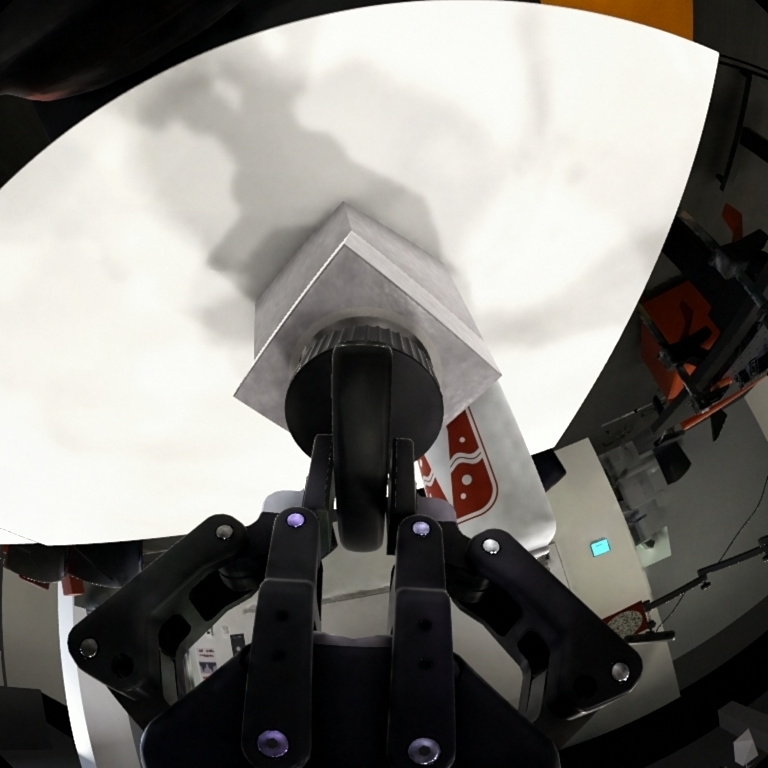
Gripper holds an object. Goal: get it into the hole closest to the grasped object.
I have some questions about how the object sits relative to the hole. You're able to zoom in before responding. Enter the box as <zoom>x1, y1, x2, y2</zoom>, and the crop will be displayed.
<zoom>190, 250, 520, 580</zoom>
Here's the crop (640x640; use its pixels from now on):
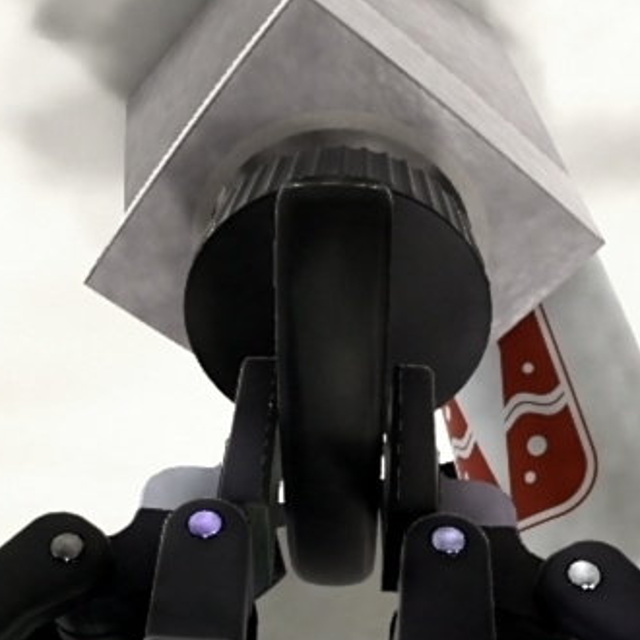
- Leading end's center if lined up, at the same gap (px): [336, 292]
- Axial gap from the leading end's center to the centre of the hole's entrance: 18.9 mm
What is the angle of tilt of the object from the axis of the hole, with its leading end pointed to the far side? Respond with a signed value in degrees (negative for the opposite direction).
3
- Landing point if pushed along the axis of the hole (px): [342, 236]
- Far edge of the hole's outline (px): [331, 355]
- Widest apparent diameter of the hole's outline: 263 px
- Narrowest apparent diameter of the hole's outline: 226 px
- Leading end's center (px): [339, 275]
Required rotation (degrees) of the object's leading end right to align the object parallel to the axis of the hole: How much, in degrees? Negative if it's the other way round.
1
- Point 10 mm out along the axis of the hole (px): [338, 272]
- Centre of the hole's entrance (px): [339, 252]
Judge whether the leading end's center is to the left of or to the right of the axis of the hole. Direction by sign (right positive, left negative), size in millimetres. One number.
0.3
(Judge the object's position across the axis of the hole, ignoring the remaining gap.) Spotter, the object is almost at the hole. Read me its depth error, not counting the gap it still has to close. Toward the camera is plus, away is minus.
+5.0 mm
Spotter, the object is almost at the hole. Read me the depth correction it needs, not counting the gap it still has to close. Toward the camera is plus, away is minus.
-5.0 mm
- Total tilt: 3 degrees
